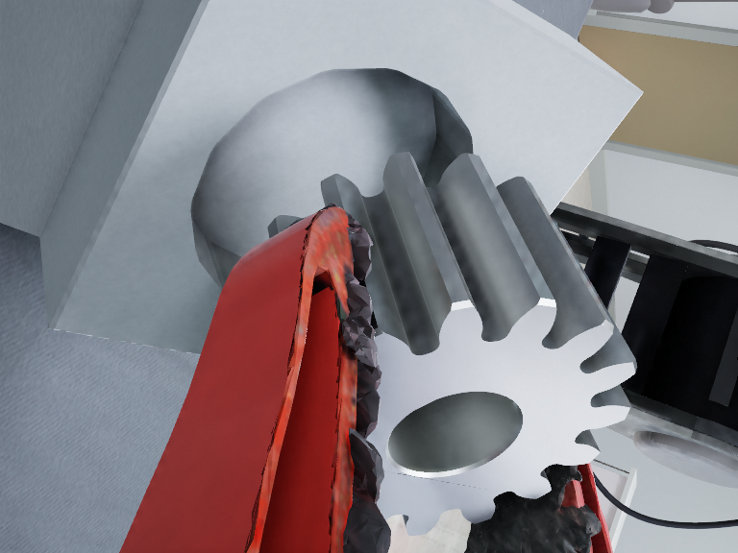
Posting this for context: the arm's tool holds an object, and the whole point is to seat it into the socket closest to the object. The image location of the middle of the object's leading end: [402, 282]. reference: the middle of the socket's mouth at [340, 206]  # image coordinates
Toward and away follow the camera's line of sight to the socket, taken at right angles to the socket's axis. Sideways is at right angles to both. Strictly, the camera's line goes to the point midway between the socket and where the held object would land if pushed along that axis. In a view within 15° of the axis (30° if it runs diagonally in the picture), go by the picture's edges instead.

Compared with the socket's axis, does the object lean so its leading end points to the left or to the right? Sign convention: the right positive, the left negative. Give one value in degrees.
+9
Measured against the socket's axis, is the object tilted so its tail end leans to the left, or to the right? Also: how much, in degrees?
9° left
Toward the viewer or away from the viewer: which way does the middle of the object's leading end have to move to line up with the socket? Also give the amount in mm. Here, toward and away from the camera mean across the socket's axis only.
0 mm
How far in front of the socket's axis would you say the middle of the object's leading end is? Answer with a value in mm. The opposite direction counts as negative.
0
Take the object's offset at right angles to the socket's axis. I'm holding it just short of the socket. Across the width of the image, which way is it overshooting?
To the right.
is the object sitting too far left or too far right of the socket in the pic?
too far right
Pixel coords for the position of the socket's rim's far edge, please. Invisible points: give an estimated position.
[393, 293]
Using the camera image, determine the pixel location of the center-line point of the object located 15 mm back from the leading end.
[431, 367]
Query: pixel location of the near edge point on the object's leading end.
[338, 169]
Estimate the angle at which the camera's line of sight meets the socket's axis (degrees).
40
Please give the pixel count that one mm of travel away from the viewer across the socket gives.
5.1
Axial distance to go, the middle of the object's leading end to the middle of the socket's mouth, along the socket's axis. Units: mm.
20 mm
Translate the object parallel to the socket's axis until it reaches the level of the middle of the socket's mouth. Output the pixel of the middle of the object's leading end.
[352, 198]
